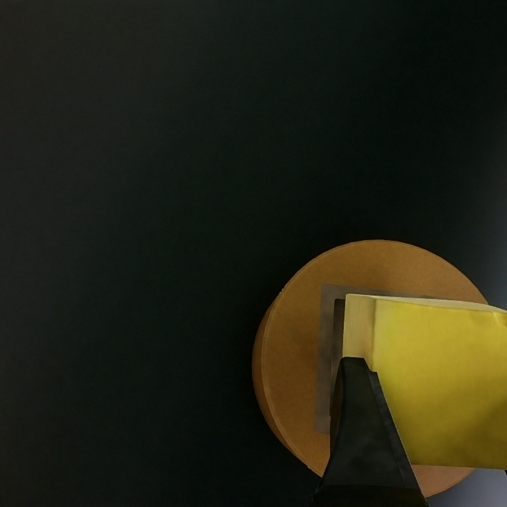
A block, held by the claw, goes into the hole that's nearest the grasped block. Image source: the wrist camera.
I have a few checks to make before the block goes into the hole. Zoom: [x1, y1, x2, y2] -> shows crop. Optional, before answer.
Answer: [237, 210, 507, 480]
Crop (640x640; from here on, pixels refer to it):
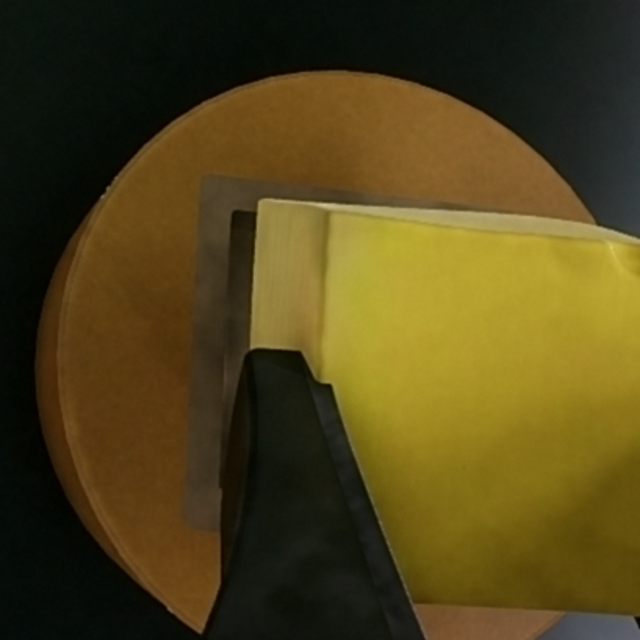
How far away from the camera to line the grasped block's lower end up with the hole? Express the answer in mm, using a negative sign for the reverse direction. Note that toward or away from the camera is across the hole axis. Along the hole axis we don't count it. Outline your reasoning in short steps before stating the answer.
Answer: Leading end at (391, 351), hole at (359, 360)
Gap along the axis ≈ 17.5 mm
Pushed straight in, it lands at (342, 357)
Its miss has a component of 15.7 px closer to the camera
Scale that way ≈ 7.25 px/mm
Offset = 15.7 / 7.25 = 2.2 mm
So: 2.2
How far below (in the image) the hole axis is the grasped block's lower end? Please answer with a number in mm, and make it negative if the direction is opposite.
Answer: -0.7
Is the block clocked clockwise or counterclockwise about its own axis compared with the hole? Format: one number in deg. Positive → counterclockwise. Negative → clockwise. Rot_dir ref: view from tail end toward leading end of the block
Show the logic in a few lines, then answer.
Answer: Across its leading end, its midline runs from (384, 496) to (398, 206)
Matched to the hole, that would run from (380, 496) to (403, 206)
So it's rolled about 2° counterclockwise
So: 2
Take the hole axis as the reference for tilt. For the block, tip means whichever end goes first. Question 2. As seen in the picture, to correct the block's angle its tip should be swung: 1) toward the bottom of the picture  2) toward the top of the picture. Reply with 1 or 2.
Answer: 1
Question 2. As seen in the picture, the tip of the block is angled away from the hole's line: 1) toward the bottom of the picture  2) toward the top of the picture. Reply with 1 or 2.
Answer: 2
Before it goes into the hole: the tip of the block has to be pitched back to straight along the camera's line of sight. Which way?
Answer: Toward the lens
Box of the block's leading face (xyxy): [241, 198, 541, 505]
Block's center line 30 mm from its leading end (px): (483, 410)
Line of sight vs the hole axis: 20 degrees
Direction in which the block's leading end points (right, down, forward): [0.01, 0.03, 1.00]
